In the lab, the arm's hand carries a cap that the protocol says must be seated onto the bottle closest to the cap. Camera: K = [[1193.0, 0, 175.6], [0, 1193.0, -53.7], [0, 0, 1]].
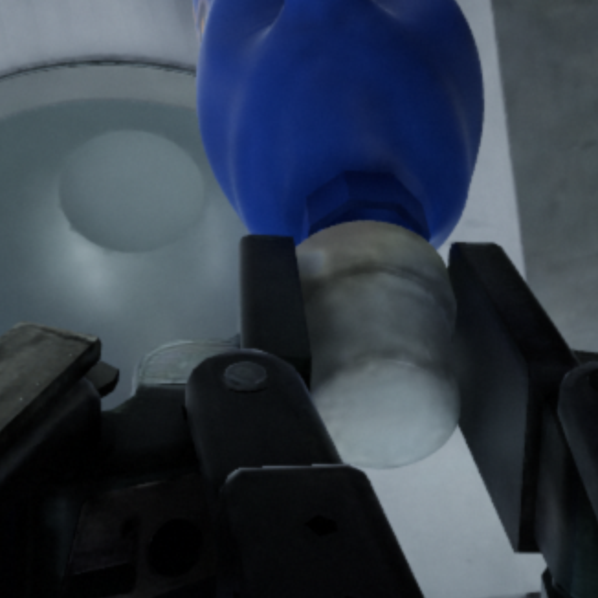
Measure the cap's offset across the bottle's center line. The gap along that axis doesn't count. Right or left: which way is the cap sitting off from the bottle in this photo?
left

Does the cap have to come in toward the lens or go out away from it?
out

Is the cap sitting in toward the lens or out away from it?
in
